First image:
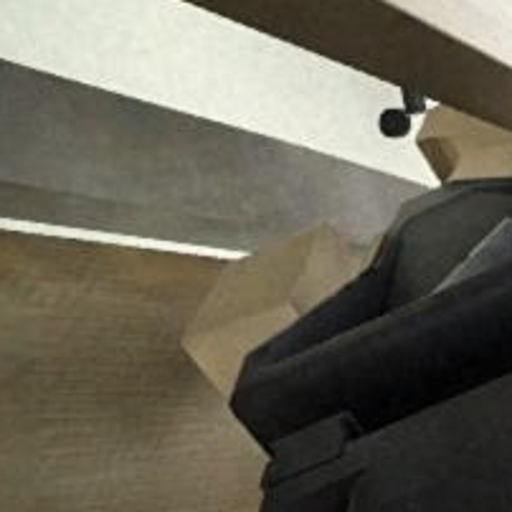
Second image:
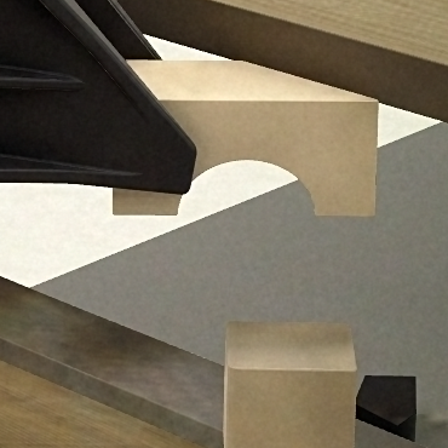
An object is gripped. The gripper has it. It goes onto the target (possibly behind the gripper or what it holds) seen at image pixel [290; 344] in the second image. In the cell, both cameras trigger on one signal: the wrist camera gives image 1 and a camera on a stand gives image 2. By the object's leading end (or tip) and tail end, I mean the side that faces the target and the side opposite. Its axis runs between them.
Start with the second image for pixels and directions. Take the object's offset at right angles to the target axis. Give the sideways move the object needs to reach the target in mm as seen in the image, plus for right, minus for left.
+12.5 mm
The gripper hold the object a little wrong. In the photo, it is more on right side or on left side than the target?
Left side
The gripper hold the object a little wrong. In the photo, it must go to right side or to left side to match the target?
Right side
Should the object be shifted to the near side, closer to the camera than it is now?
Yes
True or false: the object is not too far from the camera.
False
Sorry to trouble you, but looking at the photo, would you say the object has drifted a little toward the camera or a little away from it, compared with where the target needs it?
away
